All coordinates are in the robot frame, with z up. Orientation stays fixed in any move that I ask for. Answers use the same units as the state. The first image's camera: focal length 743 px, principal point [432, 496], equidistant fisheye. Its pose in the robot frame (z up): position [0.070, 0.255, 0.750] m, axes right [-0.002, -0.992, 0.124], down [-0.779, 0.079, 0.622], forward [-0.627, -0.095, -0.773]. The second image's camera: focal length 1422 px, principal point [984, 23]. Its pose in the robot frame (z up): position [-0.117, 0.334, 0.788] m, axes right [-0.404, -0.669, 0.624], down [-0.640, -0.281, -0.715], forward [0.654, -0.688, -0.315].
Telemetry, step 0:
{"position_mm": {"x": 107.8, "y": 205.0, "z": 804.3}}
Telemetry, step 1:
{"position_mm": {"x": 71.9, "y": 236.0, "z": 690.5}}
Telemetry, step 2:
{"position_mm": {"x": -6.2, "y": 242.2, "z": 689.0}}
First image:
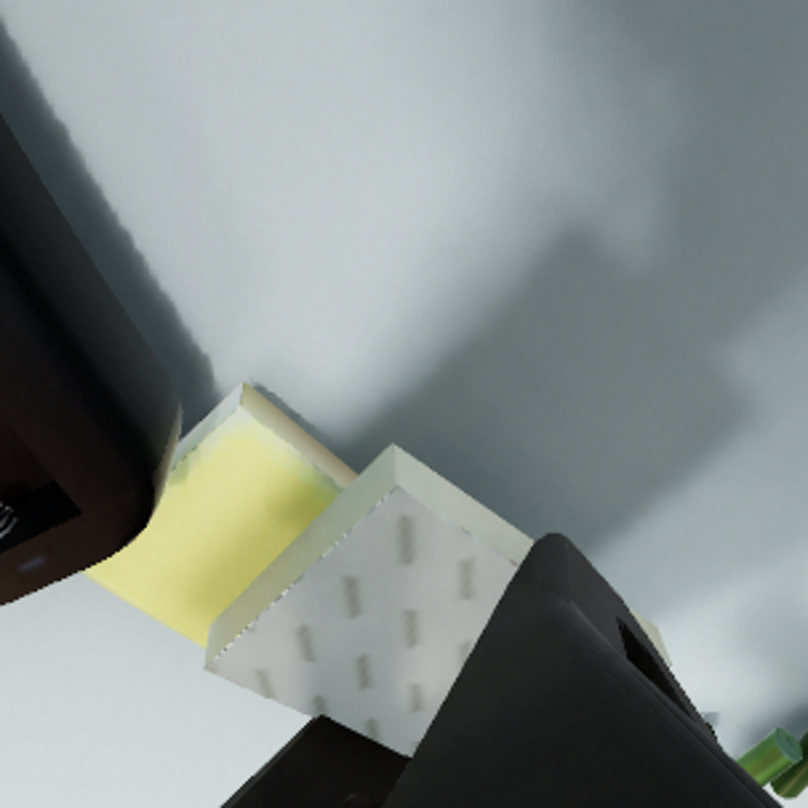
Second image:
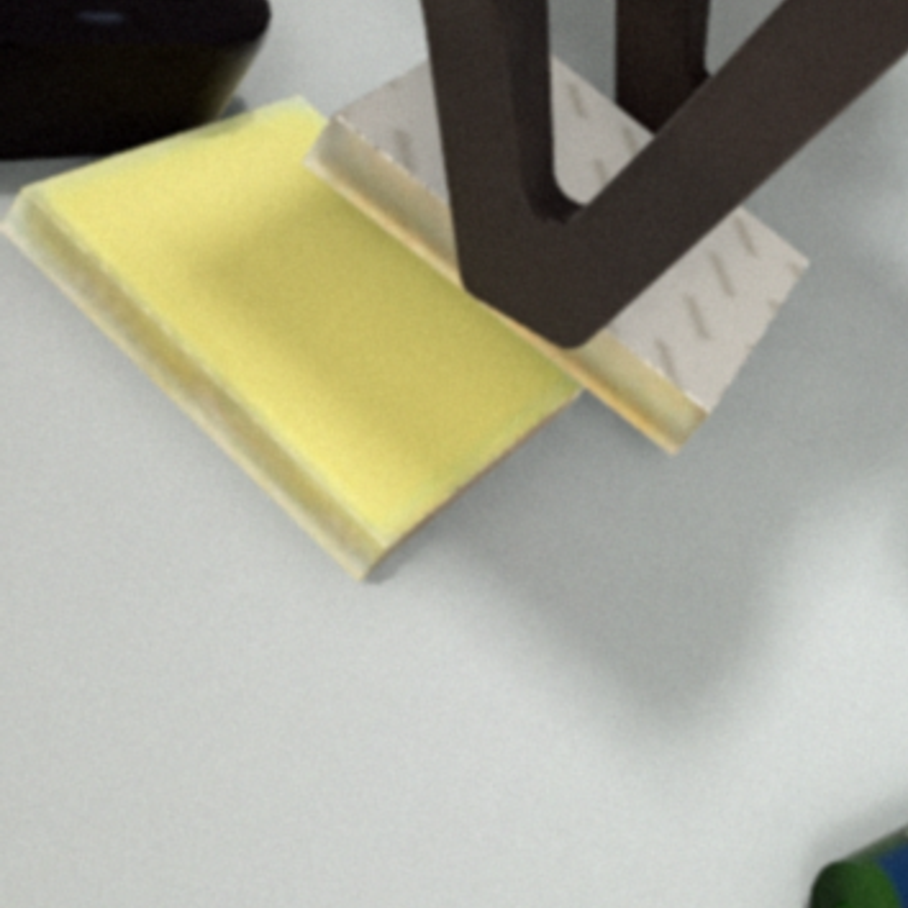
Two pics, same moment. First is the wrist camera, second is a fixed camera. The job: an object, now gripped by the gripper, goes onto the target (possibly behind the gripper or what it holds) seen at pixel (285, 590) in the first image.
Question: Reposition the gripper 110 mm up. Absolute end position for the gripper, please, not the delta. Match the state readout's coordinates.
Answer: {"x": -6.2, "y": 242.2, "z": 799.0}
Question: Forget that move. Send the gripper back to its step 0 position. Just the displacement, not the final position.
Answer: {"x": 114.0, "y": -37.2, "z": 115.3}
